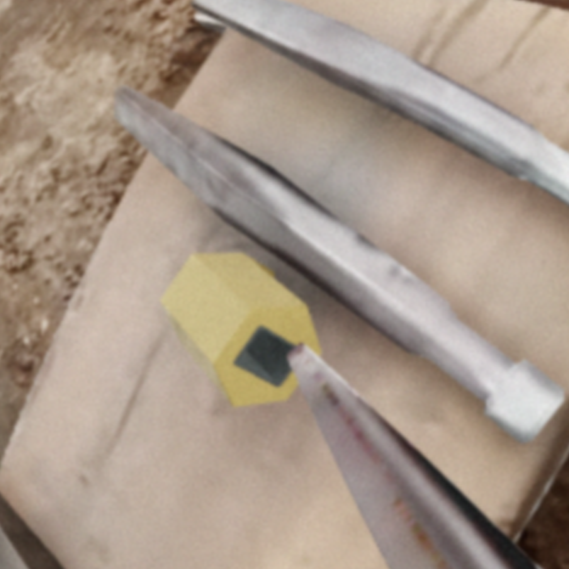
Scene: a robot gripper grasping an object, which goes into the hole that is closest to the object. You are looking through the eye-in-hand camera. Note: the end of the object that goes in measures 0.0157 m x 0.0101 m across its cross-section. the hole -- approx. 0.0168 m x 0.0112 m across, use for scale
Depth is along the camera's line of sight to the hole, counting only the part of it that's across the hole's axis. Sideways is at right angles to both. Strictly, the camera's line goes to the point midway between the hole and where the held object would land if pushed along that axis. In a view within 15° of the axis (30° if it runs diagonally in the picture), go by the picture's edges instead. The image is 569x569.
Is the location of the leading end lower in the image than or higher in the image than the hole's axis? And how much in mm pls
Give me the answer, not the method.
higher, 6 mm

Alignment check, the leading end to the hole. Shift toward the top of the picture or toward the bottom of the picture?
down

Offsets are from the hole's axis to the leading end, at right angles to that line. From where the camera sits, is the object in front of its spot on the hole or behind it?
in front

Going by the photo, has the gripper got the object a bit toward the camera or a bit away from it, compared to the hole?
A bit toward the camera, 6 mm.
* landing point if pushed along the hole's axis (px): [273, 329]
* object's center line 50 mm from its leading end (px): [402, 487]

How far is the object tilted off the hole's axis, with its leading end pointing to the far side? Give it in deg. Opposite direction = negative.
9
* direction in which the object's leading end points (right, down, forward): [-0.40, -0.51, 0.76]
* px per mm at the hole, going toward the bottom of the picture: 3.6
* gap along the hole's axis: 19 mm
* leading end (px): [310, 364]

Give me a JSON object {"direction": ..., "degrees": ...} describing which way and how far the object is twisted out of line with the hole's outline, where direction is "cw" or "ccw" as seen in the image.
{"direction": "cw", "degrees": 9}
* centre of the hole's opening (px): [270, 357]
